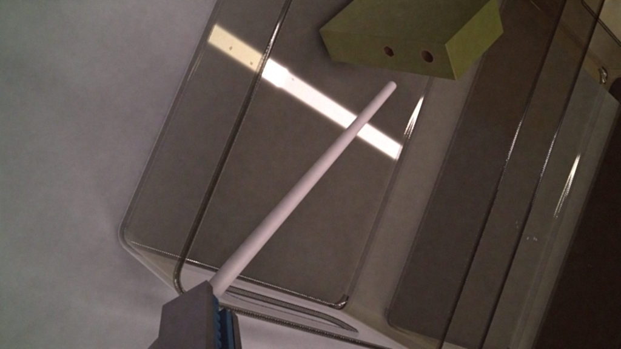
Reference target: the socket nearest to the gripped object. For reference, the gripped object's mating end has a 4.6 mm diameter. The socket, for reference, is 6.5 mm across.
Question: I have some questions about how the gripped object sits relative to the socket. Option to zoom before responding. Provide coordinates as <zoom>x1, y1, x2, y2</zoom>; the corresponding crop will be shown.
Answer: <zoom>340, 20, 460, 140</zoom>
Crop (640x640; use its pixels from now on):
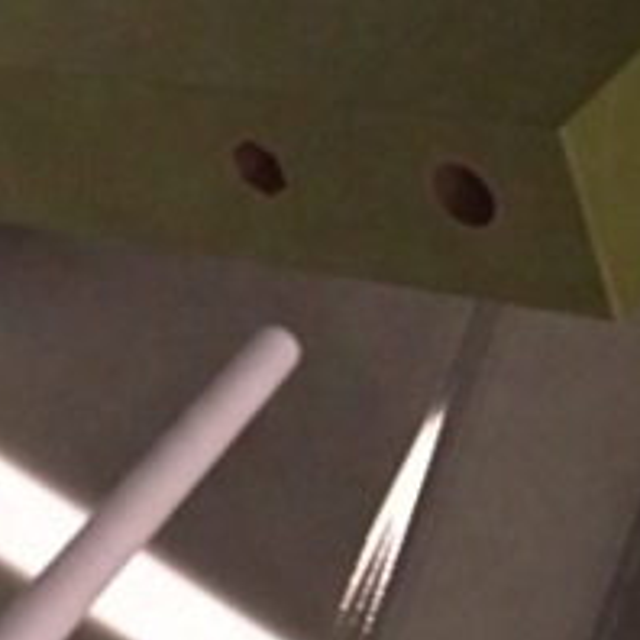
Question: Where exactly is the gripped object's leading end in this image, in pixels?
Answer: (282, 341)
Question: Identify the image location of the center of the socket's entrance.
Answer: (464, 195)
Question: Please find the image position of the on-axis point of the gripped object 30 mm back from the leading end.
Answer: (91, 560)
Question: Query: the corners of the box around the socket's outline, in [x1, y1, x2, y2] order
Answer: [432, 163, 495, 227]
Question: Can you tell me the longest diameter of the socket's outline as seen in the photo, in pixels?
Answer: 76 px
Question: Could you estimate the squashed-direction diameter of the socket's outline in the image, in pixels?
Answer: 47 px
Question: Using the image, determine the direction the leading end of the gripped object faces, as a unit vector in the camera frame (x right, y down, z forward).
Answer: [0.57, -0.65, 0.50]
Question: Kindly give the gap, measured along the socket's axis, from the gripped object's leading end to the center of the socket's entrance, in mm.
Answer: 21.0 mm
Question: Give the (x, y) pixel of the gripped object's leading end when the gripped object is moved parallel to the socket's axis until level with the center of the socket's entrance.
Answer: (432, 195)
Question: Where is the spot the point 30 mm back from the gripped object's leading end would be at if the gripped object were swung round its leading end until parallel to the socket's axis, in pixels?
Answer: (51, 566)
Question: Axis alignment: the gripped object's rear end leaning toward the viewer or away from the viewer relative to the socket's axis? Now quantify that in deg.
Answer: Toward, 9°
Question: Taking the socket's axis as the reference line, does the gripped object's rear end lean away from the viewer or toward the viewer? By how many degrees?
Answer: Toward, 9°
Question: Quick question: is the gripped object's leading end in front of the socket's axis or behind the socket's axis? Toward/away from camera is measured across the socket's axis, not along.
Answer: Behind
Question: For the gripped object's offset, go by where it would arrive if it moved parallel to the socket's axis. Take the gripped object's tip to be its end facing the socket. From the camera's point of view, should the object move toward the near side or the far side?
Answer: Toward the near side.
